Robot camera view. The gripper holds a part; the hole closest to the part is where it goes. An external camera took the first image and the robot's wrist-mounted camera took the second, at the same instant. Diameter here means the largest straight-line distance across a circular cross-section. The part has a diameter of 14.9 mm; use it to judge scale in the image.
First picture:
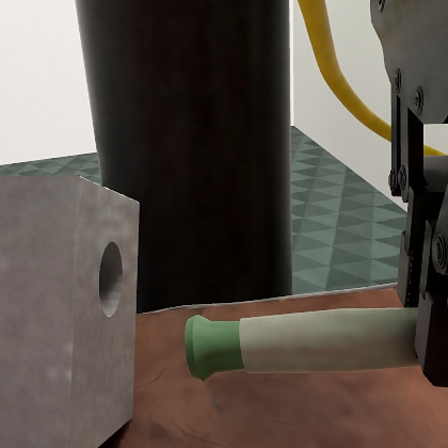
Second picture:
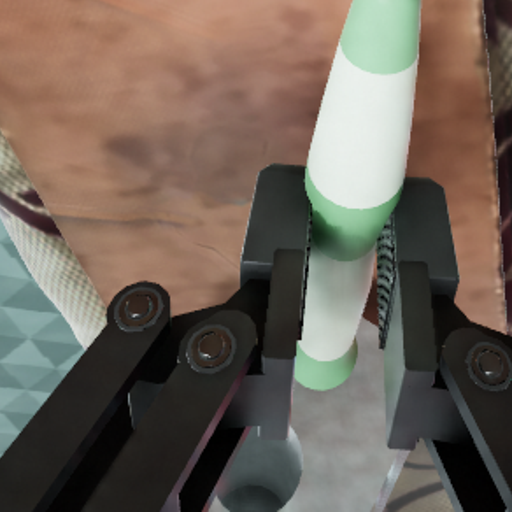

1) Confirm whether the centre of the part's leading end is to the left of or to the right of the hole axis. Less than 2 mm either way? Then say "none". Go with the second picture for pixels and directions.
Right
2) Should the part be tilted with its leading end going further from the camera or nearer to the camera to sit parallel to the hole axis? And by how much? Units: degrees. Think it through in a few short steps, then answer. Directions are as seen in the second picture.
If it were straight, the part would be seen about 29° from end-on
It's seen about 21° from end-on
Its rear end leans 29 - 21 = 8° nearer to the camera, so its leading end points further from the camera
Answer: Nearer, 8°
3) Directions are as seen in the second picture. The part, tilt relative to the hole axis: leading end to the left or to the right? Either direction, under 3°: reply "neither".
neither
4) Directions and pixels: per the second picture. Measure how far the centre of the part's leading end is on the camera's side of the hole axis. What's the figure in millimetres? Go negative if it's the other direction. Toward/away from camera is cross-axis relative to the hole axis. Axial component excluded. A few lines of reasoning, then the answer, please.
The second picture: leading end at (320, 352), hole at (257, 463)
The first picture: leading end at (192, 347), hole at (111, 278)
Let g be the gap along the axis, d the offset away from the second picture's camera, and s the offset to the right in the second picture
s ≈ 9.4 mm
In the second picture it looks 18.8 mm out along the axis: 0.38 g + 0.92 d - 0.06 s = 18.8
In the first picture it looks 19.7 mm out along the axis: 0.95 g + 0.14 d - 0.28 s = 19.7
Solving: g = 21.7 mm, d = 12.1 mm
Answer: -12.1
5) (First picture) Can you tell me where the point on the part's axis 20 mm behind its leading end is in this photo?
(281, 343)
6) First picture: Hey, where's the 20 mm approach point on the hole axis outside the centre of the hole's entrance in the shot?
(189, 282)
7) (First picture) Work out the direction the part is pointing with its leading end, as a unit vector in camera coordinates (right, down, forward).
[-0.92, 0.15, 0.37]
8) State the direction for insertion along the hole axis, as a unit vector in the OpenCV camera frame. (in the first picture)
[-0.94, 0.00, 0.34]
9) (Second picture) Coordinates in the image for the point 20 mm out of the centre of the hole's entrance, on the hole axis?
(263, 413)
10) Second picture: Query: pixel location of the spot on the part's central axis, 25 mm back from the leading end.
(331, 298)
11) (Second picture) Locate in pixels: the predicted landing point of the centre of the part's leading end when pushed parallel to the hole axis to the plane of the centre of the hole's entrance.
(310, 407)
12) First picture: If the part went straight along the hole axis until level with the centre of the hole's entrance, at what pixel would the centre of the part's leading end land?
(104, 339)
